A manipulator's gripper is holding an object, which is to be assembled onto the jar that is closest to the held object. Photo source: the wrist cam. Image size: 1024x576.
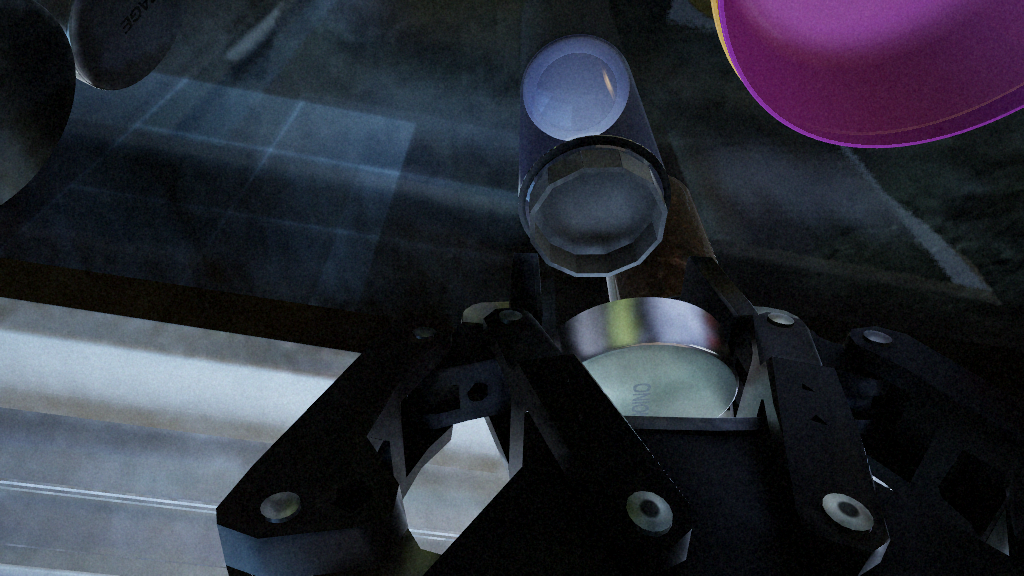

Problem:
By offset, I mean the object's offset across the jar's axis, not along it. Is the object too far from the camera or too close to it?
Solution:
Too far from the camera, by 15 mm.
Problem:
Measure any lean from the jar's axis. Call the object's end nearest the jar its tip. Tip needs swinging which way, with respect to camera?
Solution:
Away from the camera.
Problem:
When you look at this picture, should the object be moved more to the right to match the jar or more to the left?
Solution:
left
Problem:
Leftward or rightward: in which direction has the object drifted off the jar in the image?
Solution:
Rightward
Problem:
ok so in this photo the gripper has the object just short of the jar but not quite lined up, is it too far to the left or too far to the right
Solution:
too far to the right
